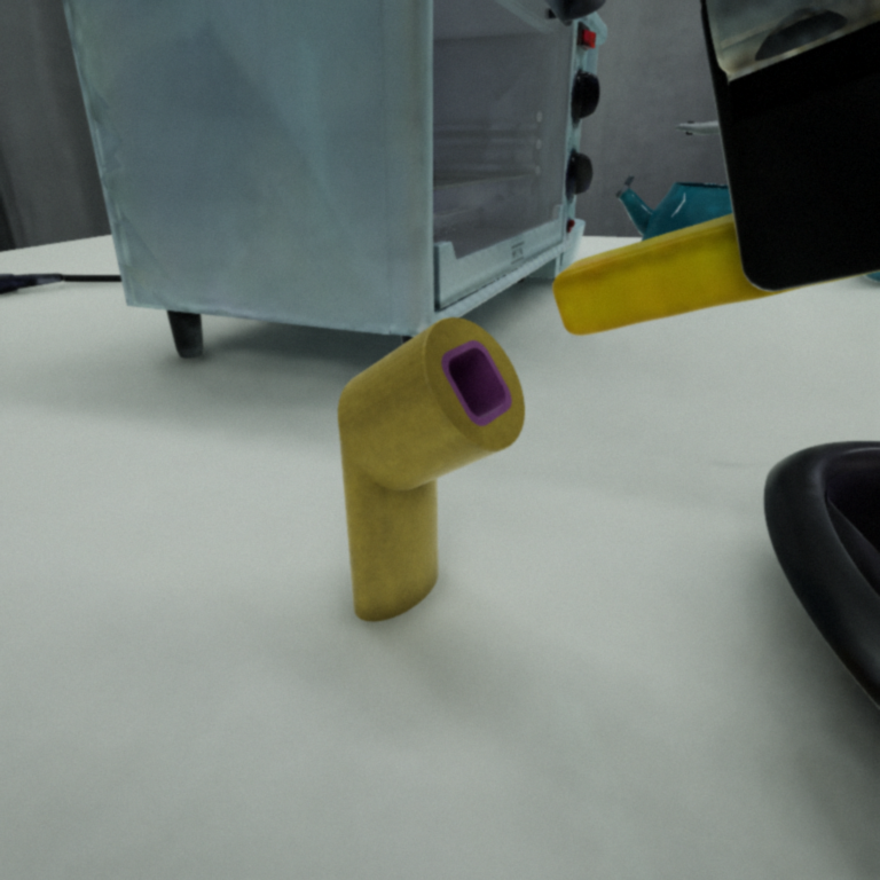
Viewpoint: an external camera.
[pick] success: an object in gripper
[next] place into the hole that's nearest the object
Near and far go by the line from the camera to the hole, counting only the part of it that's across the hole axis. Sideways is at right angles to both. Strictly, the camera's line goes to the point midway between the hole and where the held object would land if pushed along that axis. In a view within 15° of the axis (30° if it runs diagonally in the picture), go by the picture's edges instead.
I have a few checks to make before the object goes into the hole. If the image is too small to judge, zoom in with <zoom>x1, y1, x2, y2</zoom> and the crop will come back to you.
<zoom>330, 70, 770, 510</zoom>
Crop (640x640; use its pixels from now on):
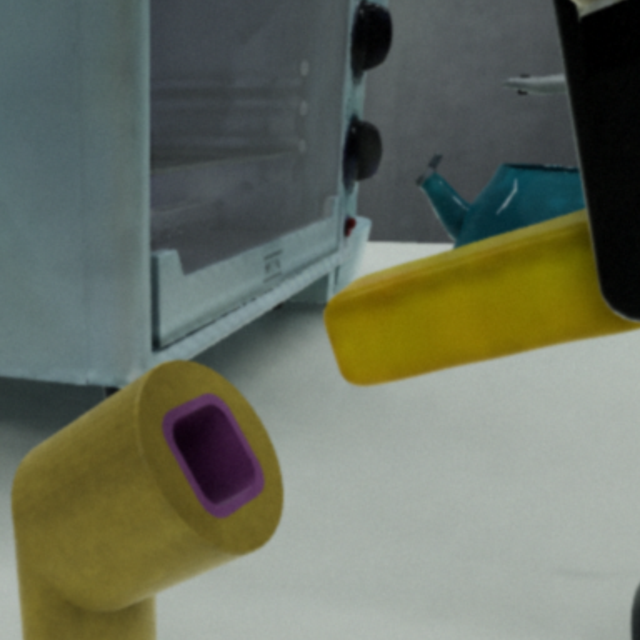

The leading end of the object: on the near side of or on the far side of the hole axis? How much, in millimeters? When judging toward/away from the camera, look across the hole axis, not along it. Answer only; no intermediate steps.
Near side, 0.4 mm

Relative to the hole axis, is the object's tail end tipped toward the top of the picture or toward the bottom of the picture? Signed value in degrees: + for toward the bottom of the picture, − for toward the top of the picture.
14.8

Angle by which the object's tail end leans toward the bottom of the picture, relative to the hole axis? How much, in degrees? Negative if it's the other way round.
14.8

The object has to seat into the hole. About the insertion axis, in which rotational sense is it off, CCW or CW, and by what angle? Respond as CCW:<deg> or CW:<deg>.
CCW:7.5

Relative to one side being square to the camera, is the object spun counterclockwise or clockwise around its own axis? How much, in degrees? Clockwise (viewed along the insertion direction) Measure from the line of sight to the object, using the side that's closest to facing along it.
Counterclockwise, 12.7°

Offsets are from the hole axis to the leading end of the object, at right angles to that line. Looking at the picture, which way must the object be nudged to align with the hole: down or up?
Down
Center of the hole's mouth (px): [215, 453]
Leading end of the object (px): [342, 337]
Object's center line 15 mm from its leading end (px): [461, 306]
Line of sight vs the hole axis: 54.4°
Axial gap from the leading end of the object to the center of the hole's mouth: 25.7 mm
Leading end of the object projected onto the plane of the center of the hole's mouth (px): [196, 422]
